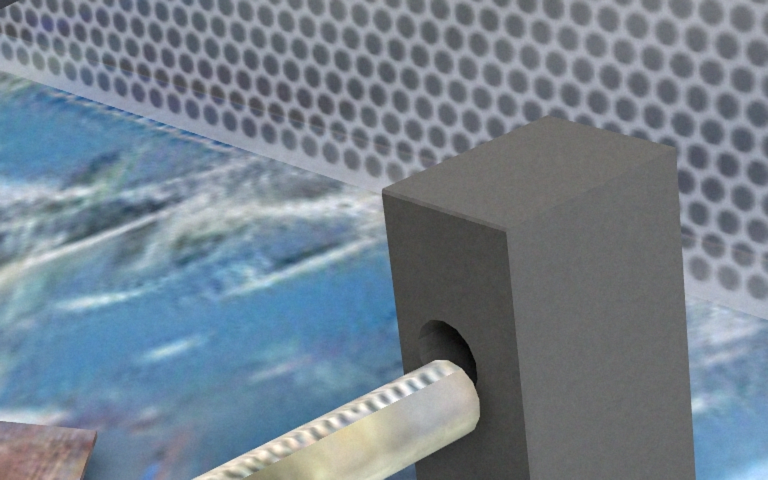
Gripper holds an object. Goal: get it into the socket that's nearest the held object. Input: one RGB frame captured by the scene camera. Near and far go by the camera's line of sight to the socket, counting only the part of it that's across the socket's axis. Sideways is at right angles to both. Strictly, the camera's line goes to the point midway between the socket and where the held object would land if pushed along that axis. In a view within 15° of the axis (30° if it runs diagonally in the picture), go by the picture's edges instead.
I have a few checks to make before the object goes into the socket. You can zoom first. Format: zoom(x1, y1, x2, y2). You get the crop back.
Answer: zoom(210, 190, 500, 480)
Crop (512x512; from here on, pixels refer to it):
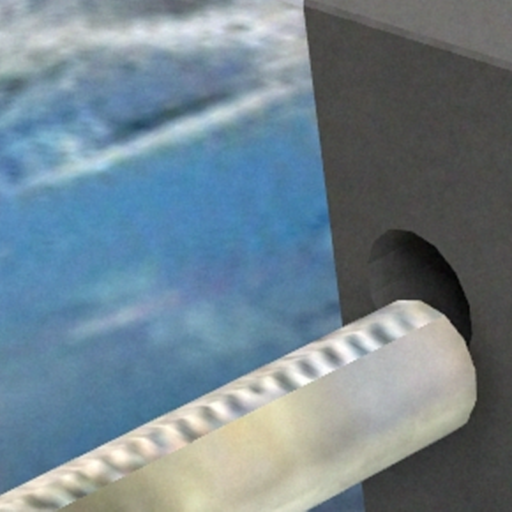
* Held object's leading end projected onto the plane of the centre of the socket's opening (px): (437, 359)
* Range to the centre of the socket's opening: 45.8 cm
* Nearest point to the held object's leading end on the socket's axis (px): (406, 306)
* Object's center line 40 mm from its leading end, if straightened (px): (187, 495)
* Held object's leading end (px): (424, 366)
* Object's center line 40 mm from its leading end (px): (210, 476)
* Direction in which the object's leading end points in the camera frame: [0.66, -0.27, 0.70]
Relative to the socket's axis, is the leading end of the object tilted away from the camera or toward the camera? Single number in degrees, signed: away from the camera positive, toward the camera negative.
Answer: 9
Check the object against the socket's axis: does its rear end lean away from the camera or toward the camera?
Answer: Toward
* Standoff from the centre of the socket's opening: 2 mm
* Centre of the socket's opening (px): (419, 299)
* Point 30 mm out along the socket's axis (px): (243, 391)
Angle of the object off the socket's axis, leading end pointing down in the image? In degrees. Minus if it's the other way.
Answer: 1
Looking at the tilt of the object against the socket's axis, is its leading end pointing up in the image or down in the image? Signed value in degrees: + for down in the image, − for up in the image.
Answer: 1
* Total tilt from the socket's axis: 9°
